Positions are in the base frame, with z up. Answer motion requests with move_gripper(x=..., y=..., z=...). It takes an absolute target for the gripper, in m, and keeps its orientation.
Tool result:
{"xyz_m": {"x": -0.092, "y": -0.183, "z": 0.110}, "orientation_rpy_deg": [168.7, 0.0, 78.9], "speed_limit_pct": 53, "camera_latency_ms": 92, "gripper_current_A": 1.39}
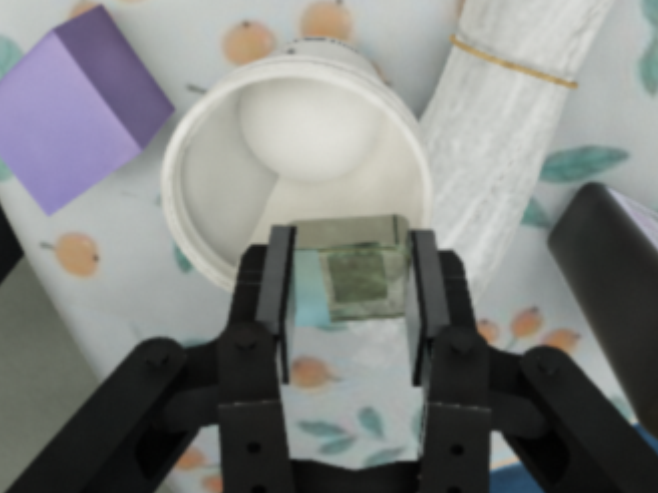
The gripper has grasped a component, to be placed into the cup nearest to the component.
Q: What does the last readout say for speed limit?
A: 53%
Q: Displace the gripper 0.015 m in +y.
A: move_gripper(x=-0.092, y=-0.168, z=0.110)
